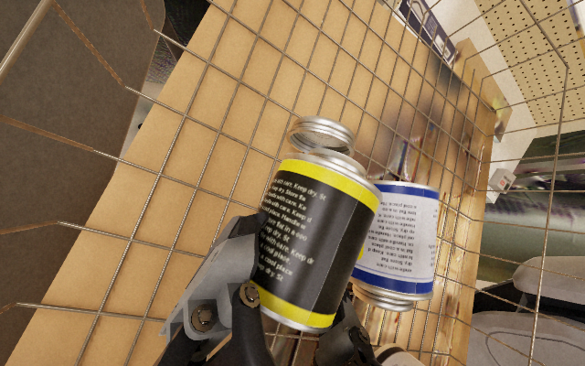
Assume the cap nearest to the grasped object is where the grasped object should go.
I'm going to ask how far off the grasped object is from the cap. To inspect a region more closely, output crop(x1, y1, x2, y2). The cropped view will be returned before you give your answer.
crop(200, 70, 450, 320)
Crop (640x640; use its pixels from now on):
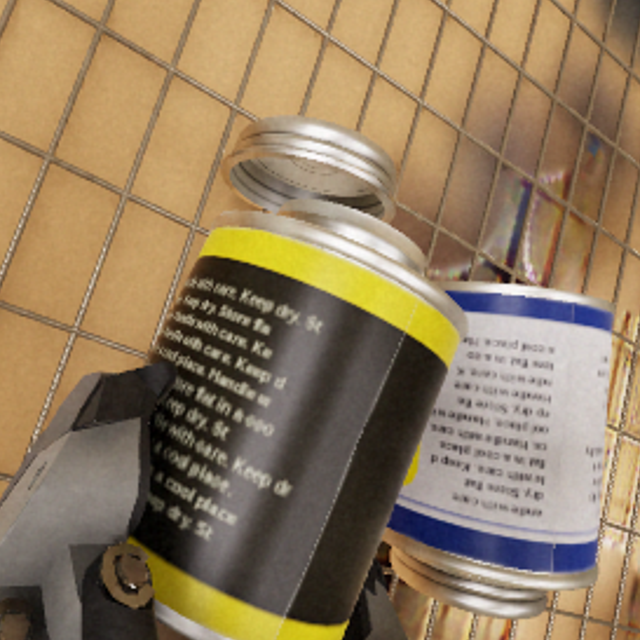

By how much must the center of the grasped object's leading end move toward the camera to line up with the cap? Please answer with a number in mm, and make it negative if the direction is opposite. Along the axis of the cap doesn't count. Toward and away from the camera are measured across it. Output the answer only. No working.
-3.7

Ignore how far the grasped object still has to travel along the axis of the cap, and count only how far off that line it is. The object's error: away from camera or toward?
Toward the camera.

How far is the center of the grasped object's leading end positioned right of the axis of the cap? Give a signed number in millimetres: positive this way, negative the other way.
14.7

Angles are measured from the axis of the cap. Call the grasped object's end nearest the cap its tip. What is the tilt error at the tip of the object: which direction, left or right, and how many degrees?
Right, 8.5°

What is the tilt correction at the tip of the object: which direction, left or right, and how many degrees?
Left, 8.5°

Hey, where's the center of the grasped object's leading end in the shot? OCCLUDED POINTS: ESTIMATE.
x=350, y=239

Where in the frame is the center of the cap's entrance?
x=305, y=197

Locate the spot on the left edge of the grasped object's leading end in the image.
x=280, y=210

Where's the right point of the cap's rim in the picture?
x=384, y=217

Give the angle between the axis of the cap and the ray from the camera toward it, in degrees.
69.0

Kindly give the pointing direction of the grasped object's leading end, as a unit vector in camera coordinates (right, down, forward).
[0.43, -0.89, 0.16]

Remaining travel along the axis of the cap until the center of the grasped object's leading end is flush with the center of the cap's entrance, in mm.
9.7 mm

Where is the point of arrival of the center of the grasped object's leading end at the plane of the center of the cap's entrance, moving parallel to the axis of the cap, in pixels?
x=359, y=205

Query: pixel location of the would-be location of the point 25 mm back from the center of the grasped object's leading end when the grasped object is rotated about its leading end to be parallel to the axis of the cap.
x=325, y=331

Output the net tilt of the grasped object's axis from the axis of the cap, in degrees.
8.6
